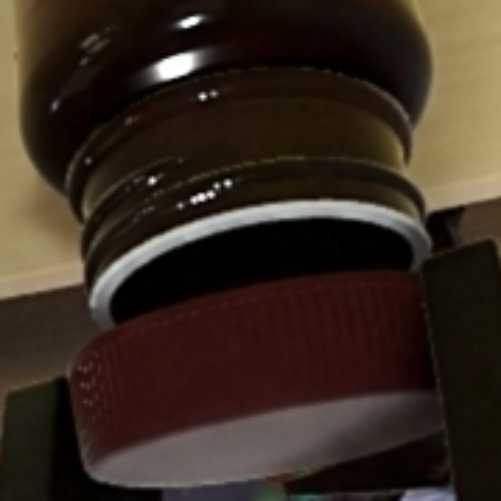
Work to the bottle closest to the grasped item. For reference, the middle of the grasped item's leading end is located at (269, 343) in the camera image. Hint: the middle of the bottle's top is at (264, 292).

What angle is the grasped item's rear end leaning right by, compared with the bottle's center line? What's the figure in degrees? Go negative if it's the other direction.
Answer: 0
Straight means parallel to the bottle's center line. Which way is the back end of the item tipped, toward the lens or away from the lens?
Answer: Away from the lens
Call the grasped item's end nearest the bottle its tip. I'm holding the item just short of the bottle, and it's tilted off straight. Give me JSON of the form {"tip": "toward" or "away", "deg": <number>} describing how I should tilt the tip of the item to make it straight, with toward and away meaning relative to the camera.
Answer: {"tip": "away", "deg": 6}
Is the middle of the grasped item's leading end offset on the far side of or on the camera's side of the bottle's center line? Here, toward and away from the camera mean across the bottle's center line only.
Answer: far side
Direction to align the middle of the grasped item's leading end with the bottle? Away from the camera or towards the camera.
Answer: towards
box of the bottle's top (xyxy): [90, 206, 433, 356]
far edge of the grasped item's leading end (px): (277, 385)
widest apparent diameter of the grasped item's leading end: 406 px
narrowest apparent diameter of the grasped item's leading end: 105 px
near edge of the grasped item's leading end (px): (257, 282)
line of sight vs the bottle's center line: 67 degrees
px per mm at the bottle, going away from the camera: 3.8
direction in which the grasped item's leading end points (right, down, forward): [-0.16, -0.90, 0.42]
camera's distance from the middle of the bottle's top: 11.0 cm
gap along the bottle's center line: 4.7 mm
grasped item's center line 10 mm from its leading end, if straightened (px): (286, 436)
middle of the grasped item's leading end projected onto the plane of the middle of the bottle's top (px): (261, 301)
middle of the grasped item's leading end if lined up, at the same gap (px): (272, 334)
